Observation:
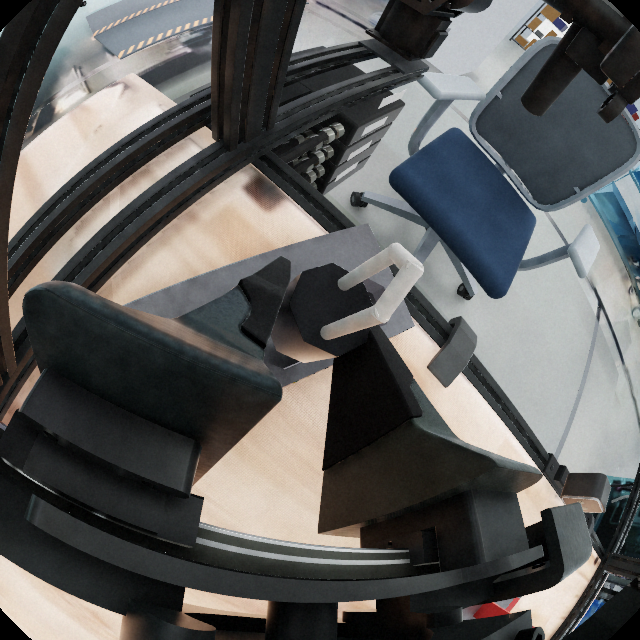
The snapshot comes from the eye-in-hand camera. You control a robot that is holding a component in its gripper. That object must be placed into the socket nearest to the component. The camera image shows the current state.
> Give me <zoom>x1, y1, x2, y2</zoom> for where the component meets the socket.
<zoom>250, 160, 550, 460</zoom>
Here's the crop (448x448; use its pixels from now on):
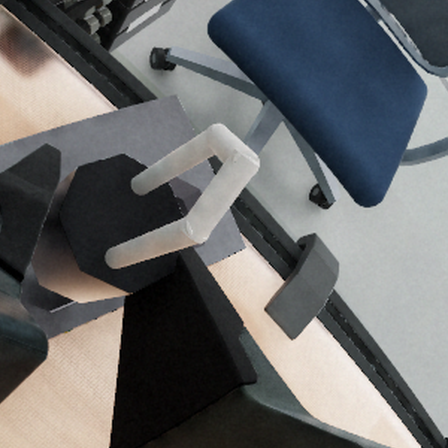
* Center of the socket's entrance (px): [50, 266]
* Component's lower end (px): [78, 245]
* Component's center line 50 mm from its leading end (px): [203, 182]
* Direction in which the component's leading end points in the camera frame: [-0.42, 0.20, 0.89]
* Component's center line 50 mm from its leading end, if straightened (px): [155, 184]
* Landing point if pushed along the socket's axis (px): [56, 262]

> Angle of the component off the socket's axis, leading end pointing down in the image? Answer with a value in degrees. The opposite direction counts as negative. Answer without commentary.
1.5

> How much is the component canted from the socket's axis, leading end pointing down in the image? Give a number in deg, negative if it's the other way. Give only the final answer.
1.5

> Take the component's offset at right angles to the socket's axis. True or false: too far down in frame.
False

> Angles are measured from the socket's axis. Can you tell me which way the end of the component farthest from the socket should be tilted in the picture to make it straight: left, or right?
Left

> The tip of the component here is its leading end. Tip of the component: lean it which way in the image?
Right
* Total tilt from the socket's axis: 9.2°
